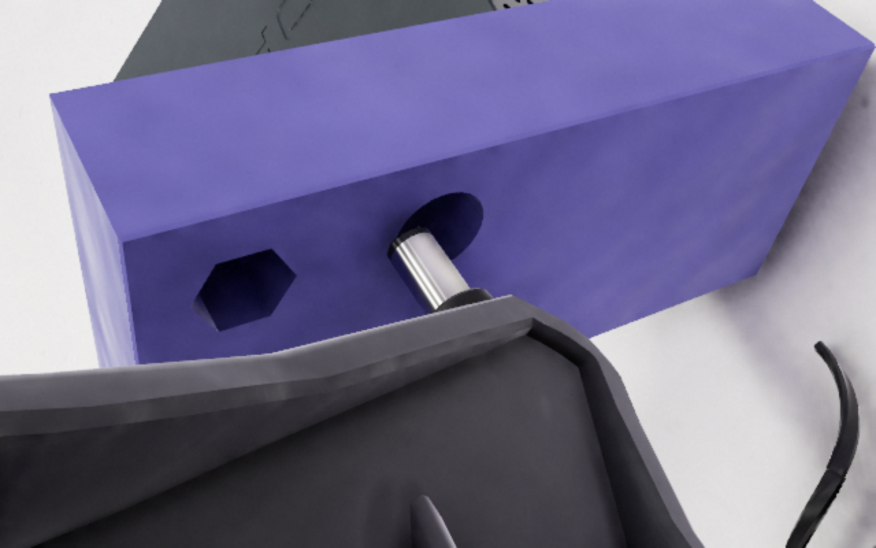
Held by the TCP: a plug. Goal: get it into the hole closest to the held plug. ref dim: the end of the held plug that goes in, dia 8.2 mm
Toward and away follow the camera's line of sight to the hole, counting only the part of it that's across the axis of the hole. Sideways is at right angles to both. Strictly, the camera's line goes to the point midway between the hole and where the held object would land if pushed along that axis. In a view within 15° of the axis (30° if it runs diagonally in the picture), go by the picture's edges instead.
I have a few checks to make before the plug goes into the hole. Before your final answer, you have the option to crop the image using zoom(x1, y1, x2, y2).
zoom(220, 70, 510, 360)
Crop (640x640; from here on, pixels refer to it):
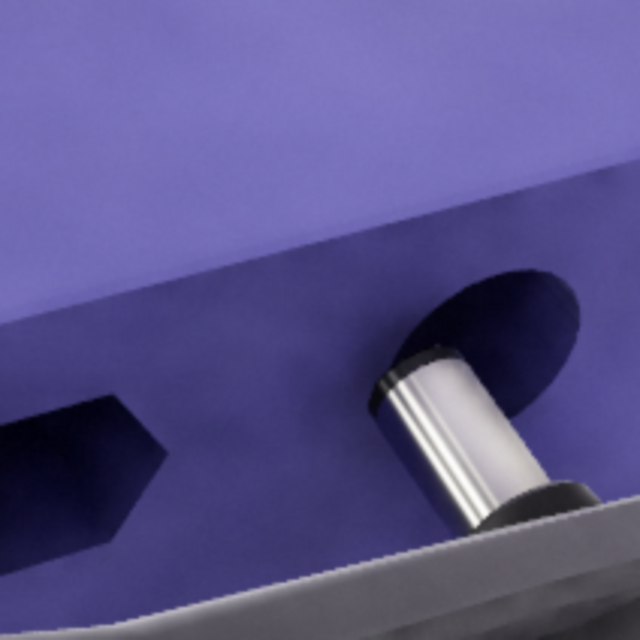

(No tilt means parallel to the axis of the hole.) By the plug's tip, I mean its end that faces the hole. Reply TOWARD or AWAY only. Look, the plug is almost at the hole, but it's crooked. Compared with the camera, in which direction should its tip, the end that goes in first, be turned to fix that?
AWAY

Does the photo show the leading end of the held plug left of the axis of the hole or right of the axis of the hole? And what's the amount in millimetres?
left, 3.5 mm

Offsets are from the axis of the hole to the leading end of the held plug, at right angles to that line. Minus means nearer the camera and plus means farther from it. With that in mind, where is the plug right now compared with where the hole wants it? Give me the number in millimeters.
-4.5 mm

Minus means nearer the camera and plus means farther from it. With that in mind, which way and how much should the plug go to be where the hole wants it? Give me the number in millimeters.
+4.5 mm
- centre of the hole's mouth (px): (483, 359)
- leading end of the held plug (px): (411, 379)
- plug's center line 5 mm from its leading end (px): (462, 453)
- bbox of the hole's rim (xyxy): [382, 270, 580, 445]
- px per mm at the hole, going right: 19.1
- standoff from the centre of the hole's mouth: 1.6 mm
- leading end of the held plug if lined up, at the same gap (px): (498, 379)
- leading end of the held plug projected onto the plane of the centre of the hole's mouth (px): (396, 359)
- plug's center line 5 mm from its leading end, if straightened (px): (460, 444)
